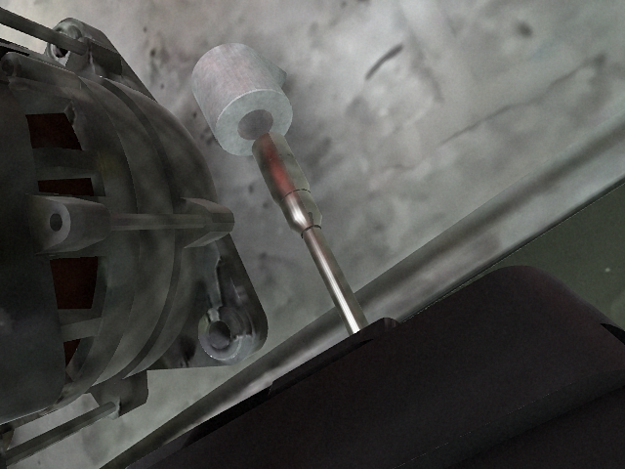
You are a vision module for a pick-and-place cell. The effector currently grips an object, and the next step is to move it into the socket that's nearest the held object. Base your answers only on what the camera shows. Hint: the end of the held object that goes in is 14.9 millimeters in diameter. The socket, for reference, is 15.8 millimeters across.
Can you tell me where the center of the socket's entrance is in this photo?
[255, 125]
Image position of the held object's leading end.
[267, 144]
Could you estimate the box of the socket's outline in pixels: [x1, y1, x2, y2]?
[237, 109, 273, 140]
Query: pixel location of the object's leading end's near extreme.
[261, 133]
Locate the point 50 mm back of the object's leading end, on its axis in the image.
[316, 242]
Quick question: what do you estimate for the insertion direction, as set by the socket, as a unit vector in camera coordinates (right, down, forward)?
[-0.44, -0.77, 0.47]
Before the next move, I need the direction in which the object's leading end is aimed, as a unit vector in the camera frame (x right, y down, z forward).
[-0.39, -0.79, 0.47]
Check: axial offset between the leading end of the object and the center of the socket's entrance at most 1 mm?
No
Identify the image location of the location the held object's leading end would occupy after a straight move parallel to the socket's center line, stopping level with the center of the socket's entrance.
[258, 128]
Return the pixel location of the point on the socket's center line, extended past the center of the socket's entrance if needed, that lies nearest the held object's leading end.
[265, 141]
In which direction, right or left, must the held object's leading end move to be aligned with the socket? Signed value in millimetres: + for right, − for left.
-0.4
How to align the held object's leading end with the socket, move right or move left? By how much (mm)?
Left, 0.4 mm
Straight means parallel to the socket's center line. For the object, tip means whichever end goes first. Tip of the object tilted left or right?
Right
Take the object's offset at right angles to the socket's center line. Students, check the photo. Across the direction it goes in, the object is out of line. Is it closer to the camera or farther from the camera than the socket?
Farther
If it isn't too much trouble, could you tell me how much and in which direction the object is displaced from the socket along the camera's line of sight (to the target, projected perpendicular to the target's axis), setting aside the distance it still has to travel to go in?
2.5 mm away from the camera
